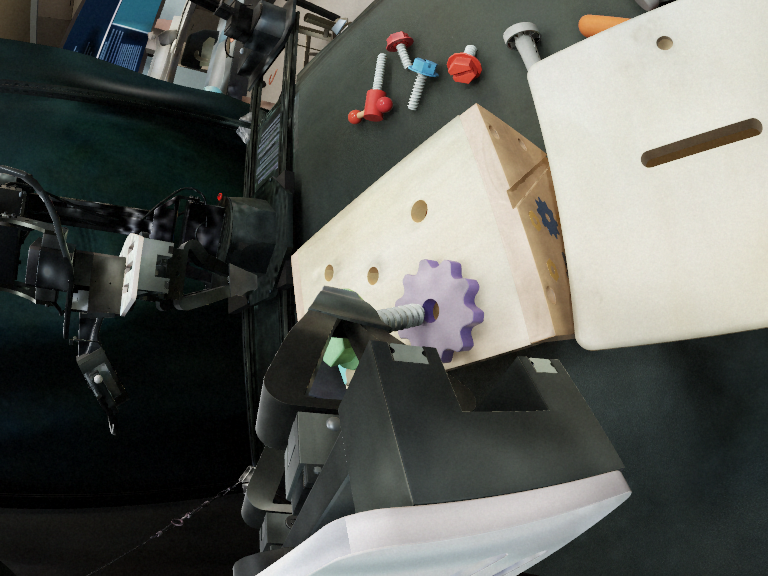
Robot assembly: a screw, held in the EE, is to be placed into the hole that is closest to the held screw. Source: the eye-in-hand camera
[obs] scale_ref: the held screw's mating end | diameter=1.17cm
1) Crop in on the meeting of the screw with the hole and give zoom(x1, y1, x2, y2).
zoom(350, 260, 450, 360)
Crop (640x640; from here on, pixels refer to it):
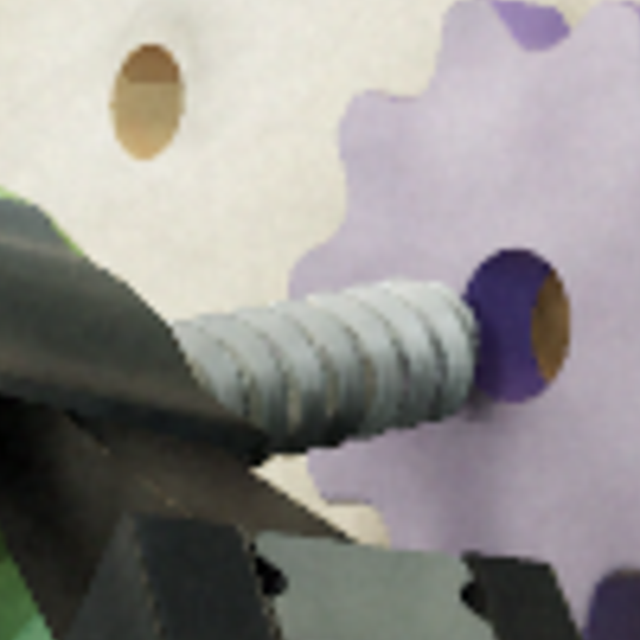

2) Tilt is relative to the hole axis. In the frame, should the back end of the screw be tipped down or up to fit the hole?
up

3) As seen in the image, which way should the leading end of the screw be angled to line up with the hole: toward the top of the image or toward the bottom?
bottom

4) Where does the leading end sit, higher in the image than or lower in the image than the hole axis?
Lower

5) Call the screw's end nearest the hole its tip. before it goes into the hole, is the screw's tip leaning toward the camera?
no

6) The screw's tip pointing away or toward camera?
away

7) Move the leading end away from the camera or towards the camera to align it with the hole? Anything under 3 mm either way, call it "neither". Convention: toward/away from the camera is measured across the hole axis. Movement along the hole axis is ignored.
Towards

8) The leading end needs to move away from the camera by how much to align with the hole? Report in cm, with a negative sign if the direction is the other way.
-0.7

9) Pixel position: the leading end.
(434, 348)

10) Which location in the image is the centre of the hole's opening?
(512, 325)

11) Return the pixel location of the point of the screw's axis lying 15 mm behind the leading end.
(302, 377)

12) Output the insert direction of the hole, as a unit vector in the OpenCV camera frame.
[0.76, 0.06, 0.65]

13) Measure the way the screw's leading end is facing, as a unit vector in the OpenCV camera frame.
[0.72, -0.09, 0.69]

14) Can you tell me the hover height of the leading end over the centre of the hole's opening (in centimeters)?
0.1

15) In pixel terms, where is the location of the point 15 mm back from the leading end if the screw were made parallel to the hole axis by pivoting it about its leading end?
(293, 344)

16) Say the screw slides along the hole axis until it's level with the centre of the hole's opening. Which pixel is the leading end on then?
(445, 348)
